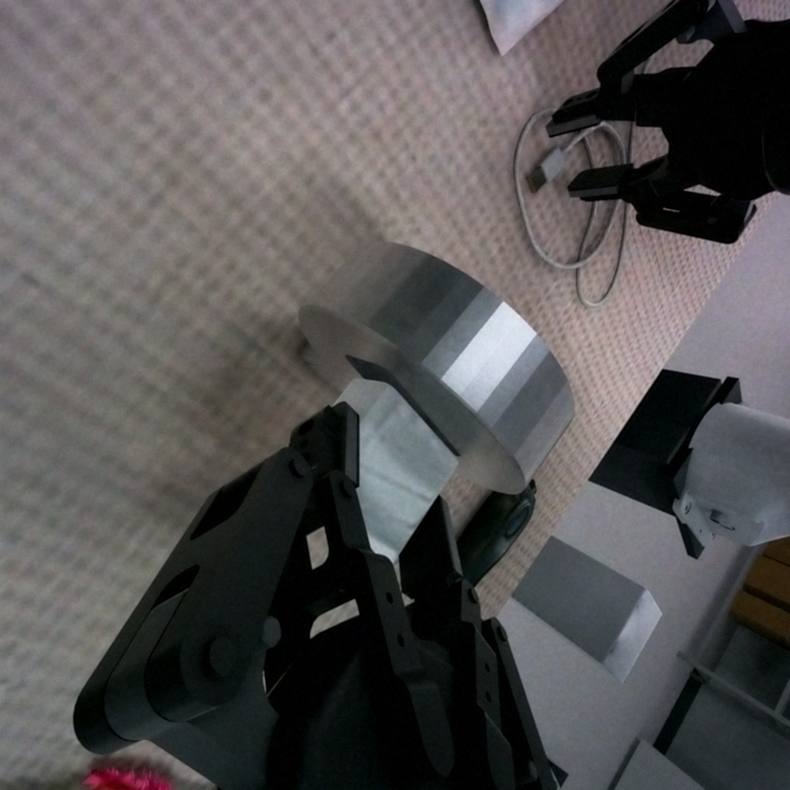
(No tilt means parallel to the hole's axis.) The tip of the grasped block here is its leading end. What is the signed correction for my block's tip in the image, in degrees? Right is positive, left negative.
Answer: 3°
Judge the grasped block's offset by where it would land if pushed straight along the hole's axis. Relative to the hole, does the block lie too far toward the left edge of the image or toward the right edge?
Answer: It lies too far toward the right edge.
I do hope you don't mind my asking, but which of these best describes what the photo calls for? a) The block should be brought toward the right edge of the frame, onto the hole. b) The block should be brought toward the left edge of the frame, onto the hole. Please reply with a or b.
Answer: b
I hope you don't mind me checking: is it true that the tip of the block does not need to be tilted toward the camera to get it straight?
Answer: No
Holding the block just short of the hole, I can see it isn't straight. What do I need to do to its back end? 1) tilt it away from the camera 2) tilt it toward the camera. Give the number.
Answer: 1
